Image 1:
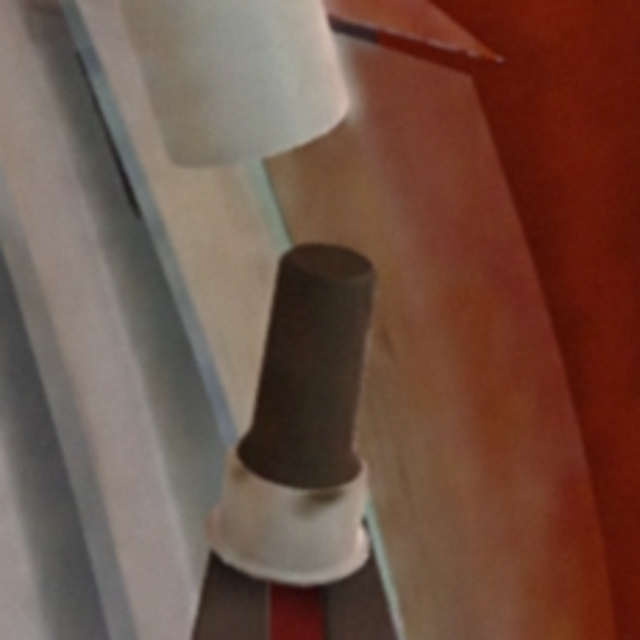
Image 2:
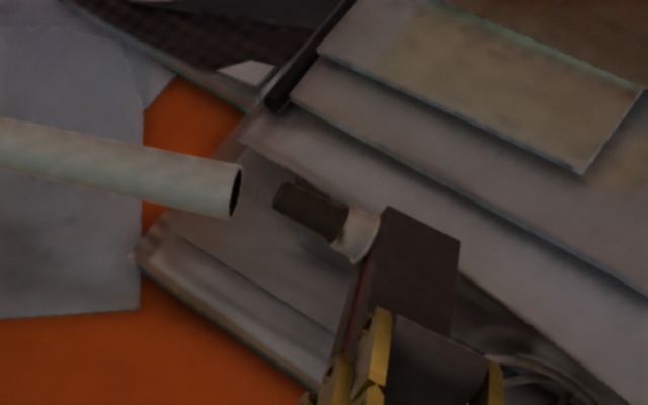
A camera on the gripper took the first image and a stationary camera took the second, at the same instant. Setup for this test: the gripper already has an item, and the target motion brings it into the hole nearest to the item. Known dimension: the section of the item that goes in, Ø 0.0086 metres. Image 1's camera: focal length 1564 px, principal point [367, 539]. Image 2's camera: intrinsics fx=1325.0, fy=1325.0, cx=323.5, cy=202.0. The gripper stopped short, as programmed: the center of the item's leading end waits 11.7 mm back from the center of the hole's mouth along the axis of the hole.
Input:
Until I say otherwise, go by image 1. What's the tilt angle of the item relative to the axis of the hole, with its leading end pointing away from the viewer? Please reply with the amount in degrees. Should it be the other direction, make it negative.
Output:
-5
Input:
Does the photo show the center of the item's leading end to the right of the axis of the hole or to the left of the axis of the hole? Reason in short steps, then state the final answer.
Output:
Leading end at [329, 260], hole at [258, 132]
Gap along the axis ≈ 11.7 mm
Pushed straight in, it lands at [289, 123]
Its miss has a component of 32.5 px to the right
Scale that way ≈ 12.76 px/mm
Offset = 32.5 / 12.76 = 2.5 mm
So: Right
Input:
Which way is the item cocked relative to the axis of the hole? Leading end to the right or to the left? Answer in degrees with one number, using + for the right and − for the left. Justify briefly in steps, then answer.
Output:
Leading end at [329, 260]
20 mm back along its center line: [297, 469]
If it were straight, that would be at [391, 468]
The difference has a component of 90.1 px to the left
At about 11.3 px/mm, that's 90.1 / 11.3 = 8.0 mm
Its rear end leans asin(8.0 / 20) = 24° that way, so its leading end points to the right
So: 24
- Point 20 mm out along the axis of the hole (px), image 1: [327, 359]
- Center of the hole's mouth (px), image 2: [235, 192]
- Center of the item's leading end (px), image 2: [278, 194]
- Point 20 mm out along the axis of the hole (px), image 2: [307, 207]
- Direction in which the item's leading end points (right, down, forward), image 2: [-0.87, -0.45, -0.20]
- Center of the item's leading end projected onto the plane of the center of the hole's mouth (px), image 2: [236, 185]
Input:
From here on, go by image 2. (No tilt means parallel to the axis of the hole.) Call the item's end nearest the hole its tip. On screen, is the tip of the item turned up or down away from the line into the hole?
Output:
up
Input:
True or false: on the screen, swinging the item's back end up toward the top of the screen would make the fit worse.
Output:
False
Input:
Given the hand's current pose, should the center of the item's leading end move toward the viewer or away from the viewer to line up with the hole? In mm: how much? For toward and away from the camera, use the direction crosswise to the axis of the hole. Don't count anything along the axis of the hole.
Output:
1.6 mm away
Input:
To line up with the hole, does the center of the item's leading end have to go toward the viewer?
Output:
No
